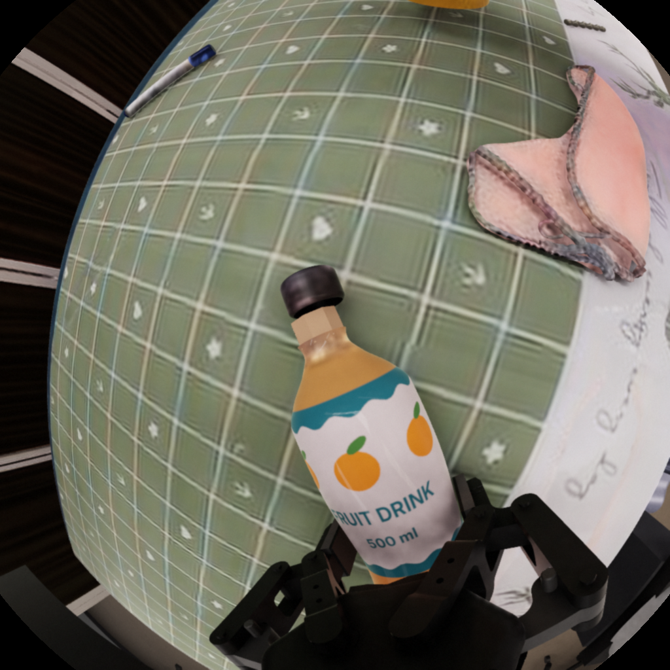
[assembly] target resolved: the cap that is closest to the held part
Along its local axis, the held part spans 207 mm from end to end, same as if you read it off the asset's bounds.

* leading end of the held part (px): (312, 316)
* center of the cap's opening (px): (318, 308)
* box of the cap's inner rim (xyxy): [293, 296, 342, 318]
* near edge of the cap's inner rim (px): (316, 302)
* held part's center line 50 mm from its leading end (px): (352, 408)
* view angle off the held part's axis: 78°
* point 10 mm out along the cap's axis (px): (325, 326)
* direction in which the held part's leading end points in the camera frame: [-0.40, -0.91, 0.12]
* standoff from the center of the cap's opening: 3 mm
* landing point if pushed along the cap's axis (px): (310, 311)
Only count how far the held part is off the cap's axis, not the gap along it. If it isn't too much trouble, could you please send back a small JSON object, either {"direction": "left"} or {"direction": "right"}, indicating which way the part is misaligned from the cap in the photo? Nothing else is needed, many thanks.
{"direction": "left"}
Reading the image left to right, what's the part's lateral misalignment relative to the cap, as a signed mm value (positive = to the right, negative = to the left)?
-4 mm
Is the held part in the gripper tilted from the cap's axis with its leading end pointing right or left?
left
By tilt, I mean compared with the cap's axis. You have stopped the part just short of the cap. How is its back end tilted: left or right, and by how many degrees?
Right, 3°
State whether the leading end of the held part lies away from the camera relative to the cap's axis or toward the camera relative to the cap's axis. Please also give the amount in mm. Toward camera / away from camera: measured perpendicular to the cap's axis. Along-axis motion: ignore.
Can't tell exactly from this view: somewhere between 4 mm toward and 7 mm away. A closer look or another angle would help.
